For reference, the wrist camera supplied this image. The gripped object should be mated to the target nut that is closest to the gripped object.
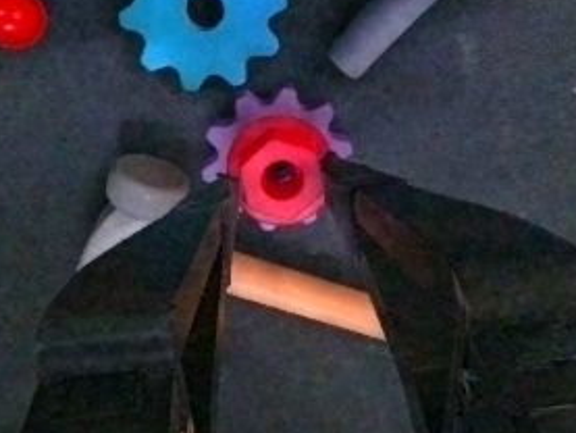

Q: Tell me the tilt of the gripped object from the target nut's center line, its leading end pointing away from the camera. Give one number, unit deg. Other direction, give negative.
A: 0
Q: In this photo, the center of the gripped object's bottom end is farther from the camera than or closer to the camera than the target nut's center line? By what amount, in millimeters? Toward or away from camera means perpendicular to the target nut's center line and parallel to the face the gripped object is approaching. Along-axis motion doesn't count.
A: 5.2 mm closer
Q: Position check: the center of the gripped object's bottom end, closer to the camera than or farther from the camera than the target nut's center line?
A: closer
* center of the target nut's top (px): (281, 179)
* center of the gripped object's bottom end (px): (279, 164)
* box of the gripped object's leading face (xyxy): [226, 114, 331, 212]
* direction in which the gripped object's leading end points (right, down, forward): [-0.04, -0.29, 0.96]
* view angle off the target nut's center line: 24°
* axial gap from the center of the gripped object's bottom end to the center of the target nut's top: 0.1 mm
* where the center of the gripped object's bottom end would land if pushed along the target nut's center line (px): (279, 164)
